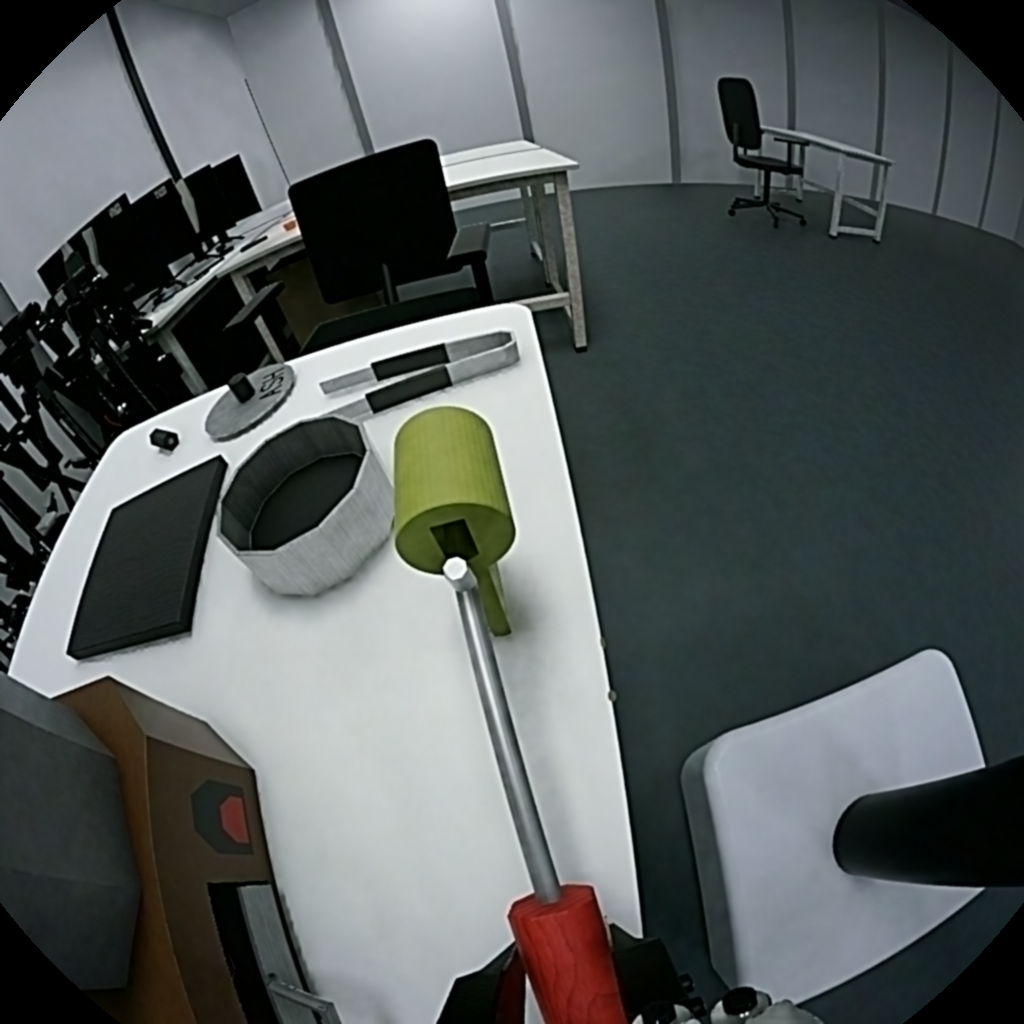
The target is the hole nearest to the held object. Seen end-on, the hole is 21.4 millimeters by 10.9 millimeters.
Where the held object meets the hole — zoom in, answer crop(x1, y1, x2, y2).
crop(300, 520, 650, 870)
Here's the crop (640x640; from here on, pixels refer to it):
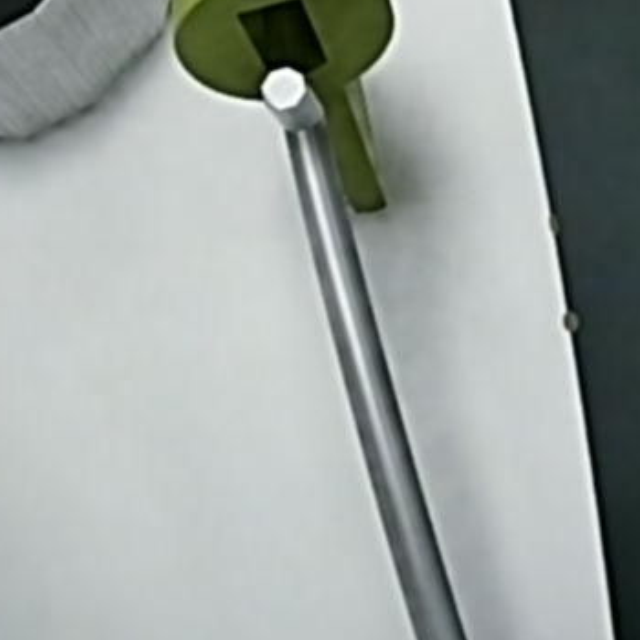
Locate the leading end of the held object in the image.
[291, 89]
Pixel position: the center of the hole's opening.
[285, 42]
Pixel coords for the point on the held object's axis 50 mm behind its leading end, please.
[363, 383]
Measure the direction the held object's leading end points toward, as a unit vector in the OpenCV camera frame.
[-0.25, -0.83, 0.50]
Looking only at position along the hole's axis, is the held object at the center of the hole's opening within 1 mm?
no
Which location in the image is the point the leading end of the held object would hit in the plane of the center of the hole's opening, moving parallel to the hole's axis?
[286, 52]
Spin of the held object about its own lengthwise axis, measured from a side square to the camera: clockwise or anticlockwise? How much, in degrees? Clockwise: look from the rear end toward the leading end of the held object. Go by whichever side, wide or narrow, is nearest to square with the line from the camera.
anticlockwise, 8°
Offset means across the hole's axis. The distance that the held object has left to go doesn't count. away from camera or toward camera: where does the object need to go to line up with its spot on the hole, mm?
toward camera, 2.9 mm
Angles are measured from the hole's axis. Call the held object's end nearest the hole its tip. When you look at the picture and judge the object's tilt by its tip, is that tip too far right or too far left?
The tip is too far left.
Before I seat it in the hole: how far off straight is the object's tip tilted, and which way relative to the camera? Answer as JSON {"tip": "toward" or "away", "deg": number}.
{"tip": "toward", "deg": 9}
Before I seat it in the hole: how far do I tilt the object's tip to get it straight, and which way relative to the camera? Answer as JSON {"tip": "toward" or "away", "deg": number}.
{"tip": "away", "deg": 9}
